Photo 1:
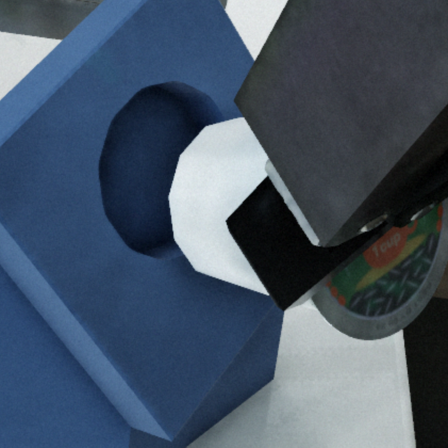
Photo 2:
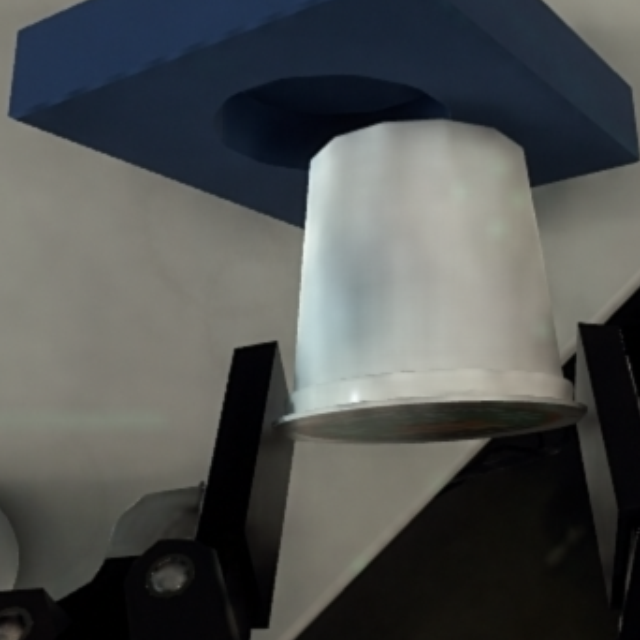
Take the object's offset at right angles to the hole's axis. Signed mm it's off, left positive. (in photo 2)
-14.1 mm
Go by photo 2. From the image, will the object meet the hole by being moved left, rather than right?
Yes
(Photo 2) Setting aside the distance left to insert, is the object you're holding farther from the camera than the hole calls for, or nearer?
Farther
